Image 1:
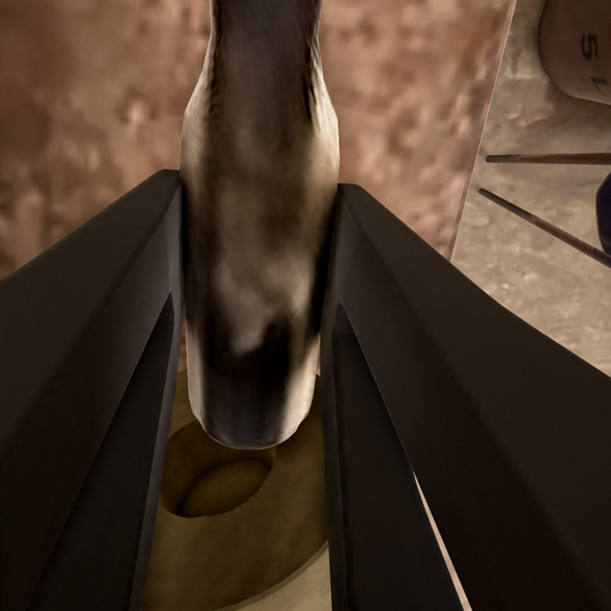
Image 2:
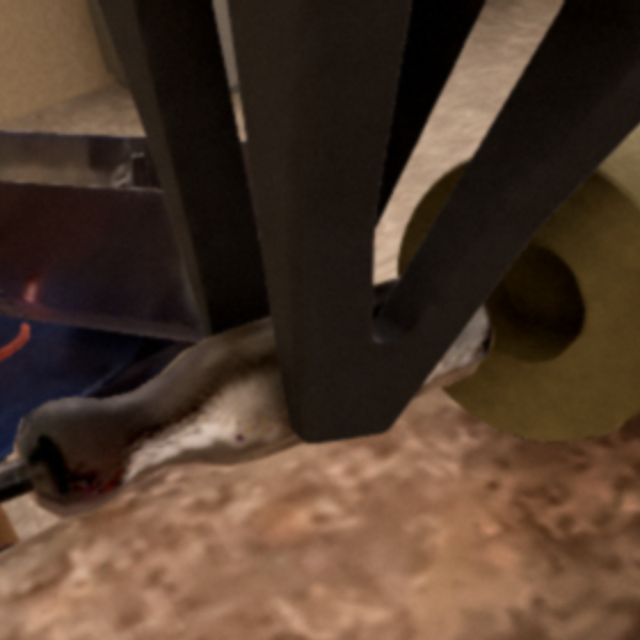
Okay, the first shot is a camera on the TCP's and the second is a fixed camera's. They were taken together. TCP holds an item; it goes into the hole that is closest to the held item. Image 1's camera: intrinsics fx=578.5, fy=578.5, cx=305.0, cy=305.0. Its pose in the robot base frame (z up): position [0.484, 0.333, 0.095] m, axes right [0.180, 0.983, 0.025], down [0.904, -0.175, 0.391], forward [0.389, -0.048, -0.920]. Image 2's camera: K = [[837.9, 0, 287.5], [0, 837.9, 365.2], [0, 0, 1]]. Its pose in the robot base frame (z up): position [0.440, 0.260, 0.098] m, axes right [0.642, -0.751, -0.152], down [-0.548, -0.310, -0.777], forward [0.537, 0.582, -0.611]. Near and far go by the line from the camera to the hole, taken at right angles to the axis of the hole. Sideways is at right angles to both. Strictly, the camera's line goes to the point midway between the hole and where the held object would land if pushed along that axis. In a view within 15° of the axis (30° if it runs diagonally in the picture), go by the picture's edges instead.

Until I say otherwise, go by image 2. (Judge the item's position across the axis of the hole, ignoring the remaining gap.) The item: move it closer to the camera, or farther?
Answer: Closer
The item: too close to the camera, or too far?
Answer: Too far
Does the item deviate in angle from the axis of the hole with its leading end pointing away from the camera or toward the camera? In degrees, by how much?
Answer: toward, 11.6°
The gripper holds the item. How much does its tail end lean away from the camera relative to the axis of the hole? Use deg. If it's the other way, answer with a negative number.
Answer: 11.6
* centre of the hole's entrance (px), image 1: (212, 460)
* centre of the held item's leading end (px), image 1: (250, 418)
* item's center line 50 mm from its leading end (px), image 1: (258, 74)
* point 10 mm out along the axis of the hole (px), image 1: (194, 416)
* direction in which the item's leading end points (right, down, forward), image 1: [-0.07, 0.82, 0.56]
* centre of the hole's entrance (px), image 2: (521, 303)
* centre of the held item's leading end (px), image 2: (463, 316)
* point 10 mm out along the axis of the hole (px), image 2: (488, 323)
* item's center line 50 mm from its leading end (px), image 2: (178, 421)
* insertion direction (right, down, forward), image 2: [0.66, -0.34, 0.67]
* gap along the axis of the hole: 4.7 mm
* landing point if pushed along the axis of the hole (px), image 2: (478, 307)
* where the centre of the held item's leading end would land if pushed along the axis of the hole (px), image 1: (257, 438)
